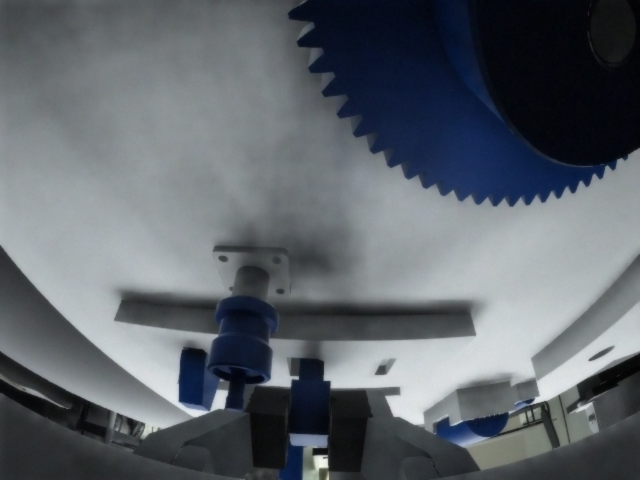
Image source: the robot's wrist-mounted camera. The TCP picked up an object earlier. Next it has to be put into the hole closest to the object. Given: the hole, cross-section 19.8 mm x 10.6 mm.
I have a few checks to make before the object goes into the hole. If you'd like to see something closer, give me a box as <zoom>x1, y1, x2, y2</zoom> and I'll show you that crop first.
<zoom>270, 350, 400, 480</zoom>
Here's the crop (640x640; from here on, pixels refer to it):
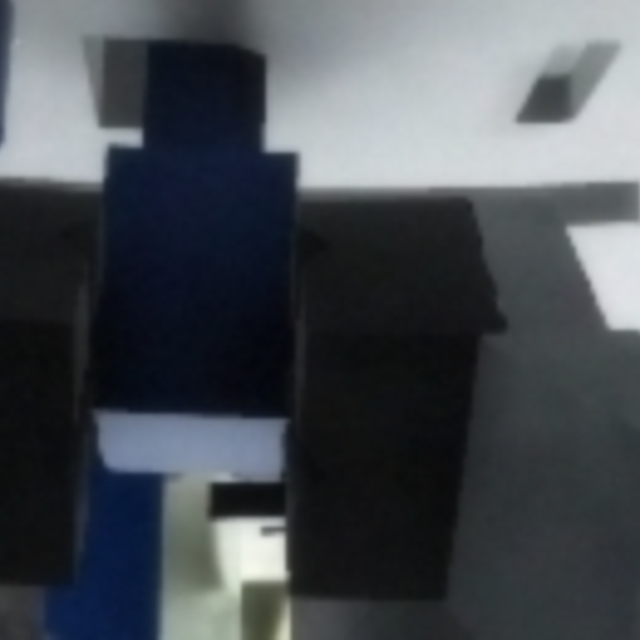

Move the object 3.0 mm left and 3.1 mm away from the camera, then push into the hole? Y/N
No. Tilt the object's rear end 4 deg away from the camera, pivoting on its leading end. Then make that move, and slide it straight in.
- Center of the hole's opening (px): [164, 90]
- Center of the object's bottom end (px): [208, 92]
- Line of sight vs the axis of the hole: 70 deg
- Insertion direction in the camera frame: [0.02, -0.73, 0.68]
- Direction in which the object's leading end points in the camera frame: [0.03, -0.67, 0.74]
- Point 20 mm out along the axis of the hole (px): [153, 362]
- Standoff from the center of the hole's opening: 1.1 mm
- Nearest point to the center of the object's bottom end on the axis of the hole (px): [164, 104]
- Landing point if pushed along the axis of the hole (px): [208, 77]
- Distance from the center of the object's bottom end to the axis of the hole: 4.3 mm
